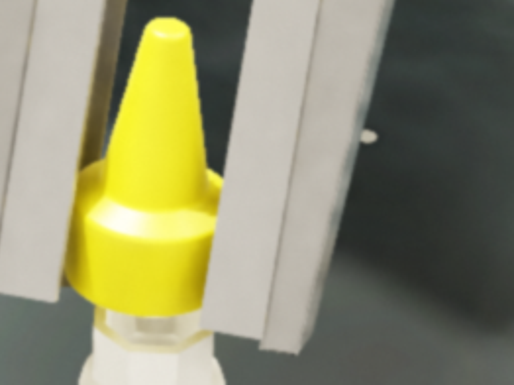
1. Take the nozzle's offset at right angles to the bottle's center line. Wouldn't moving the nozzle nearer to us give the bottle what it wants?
Yes
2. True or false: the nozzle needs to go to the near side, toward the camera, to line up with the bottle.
True
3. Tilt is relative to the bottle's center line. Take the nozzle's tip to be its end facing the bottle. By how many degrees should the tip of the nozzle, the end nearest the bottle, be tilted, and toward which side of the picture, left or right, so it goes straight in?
2.7° to the right
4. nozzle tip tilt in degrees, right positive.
-2.7
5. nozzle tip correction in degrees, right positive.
2.7
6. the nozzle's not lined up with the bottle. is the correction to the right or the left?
to the right
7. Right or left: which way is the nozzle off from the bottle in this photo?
It's off to the left.
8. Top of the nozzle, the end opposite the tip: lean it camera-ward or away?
Camera-ward
